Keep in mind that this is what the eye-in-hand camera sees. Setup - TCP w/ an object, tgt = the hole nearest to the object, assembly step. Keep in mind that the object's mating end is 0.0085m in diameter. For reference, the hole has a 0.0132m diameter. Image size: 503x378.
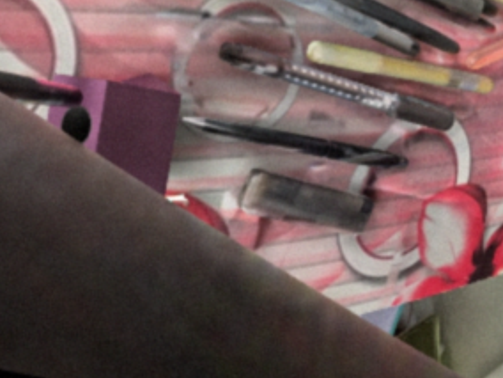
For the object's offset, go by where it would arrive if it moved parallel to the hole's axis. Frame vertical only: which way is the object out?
Toward the top
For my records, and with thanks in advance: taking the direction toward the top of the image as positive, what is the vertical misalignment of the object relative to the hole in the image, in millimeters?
+9.6 mm
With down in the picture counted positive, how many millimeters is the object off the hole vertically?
-9.6 mm
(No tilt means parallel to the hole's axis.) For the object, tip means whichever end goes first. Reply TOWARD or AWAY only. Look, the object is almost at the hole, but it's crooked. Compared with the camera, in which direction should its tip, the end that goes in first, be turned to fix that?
AWAY
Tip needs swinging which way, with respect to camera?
Away from the camera.
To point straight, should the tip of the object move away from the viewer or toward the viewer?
away
